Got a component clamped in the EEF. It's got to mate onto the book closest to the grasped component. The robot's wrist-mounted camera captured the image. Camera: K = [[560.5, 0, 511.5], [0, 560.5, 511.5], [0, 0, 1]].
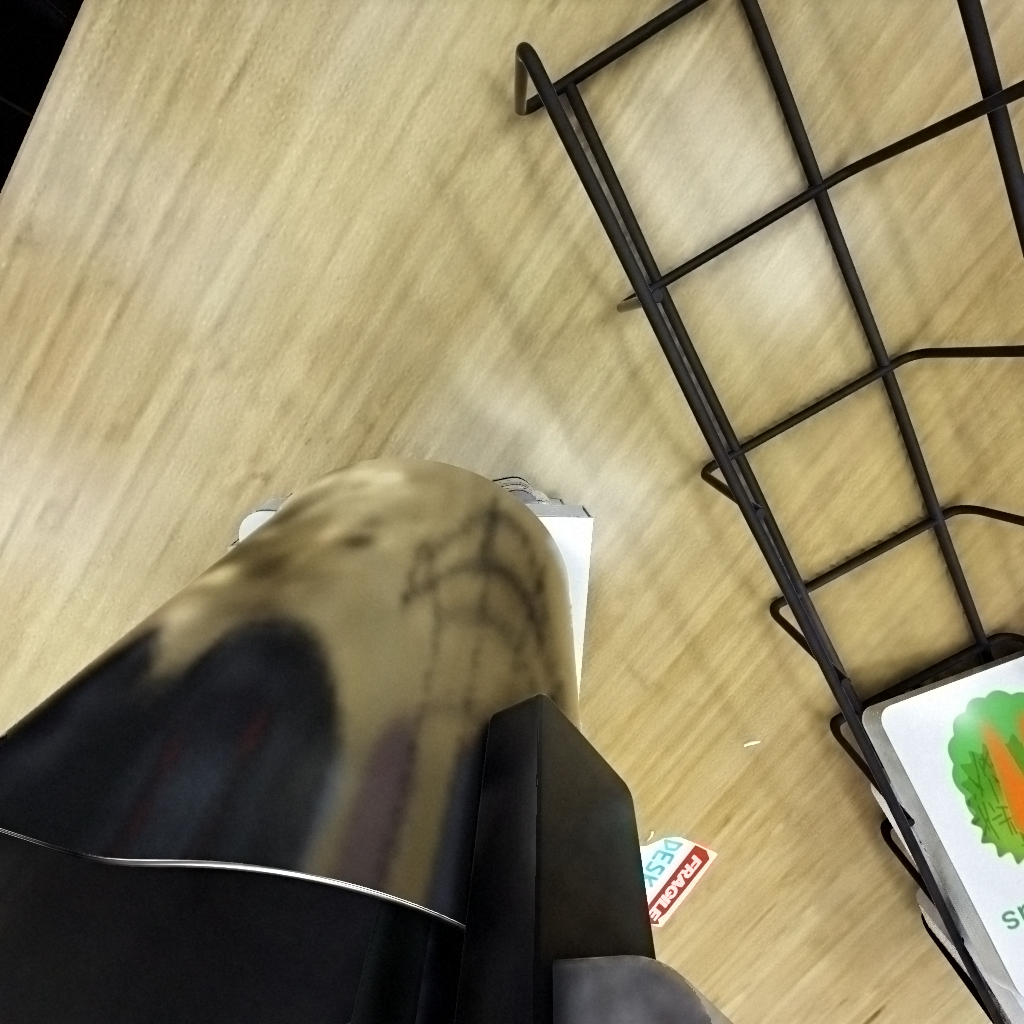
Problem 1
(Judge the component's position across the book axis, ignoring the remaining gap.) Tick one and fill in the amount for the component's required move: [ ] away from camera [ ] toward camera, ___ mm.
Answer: Away from camera, 30 mm
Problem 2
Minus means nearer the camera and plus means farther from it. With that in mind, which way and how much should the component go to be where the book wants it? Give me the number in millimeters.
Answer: +30 mm
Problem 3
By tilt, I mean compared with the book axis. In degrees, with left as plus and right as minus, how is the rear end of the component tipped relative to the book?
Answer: +4.4°
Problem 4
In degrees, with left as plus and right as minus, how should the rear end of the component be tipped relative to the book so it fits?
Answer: -4.4°
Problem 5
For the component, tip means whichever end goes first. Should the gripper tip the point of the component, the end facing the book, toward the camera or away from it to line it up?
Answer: Away from it
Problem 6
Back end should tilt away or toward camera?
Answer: toward
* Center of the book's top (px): x=421, y=688
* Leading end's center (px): x=413, y=604
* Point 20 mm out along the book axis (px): x=413, y=736
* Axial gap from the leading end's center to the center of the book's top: 11 mm
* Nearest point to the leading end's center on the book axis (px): x=417, y=714
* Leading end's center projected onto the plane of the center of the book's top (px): x=417, y=585
